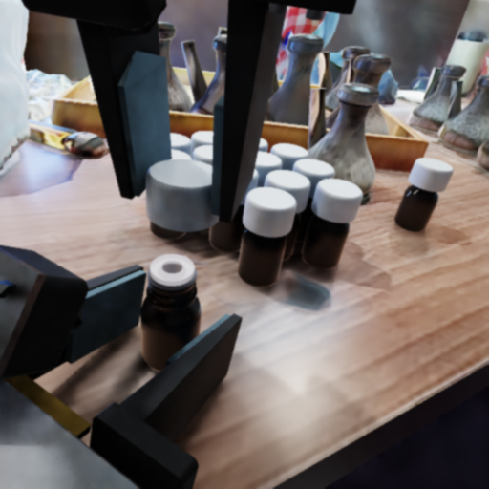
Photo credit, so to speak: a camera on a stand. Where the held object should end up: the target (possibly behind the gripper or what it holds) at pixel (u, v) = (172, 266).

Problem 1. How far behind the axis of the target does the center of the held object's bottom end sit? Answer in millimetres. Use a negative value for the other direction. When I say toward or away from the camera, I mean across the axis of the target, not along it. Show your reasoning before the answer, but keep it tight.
Lower end at (183, 212), target at (172, 266)
Gap along the axis ≈ 19.7 mm
Pushed straight on, it lands at (182, 255)
Its miss has a component of 11.5 px away from the viewer
Scale that way ≈ 1.54 px/mm
Offset = 11.5 / 1.54 = 7.5 mm
=> 7.5

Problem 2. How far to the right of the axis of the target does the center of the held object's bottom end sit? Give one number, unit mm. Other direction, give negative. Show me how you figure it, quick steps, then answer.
Lower end at (183, 212), target at (172, 266)
Gap along the axis ≈ 19.7 mm
Pushed straight on, it lands at (182, 255)
Its miss has a component of 9.3 px to the right
Scale that way ≈ 2.59 px/mm
Offset = 9.3 / 2.59 = 3.6 mm
=> 3.6

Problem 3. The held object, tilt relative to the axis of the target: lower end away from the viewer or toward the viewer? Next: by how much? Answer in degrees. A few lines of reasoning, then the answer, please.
If it were straight, the held object would be seen about 60° from end-on
It's seen about 61° from end-on
Its back end leans 61 - 60 = 1° away from the viewer, so its lower end points toward the viewer
=> 1° toward

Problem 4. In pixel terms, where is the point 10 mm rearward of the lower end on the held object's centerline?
(185, 188)

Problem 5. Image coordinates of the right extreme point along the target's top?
(195, 267)

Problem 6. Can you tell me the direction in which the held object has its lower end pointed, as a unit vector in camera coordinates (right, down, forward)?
[-0.13, 0.83, 0.54]
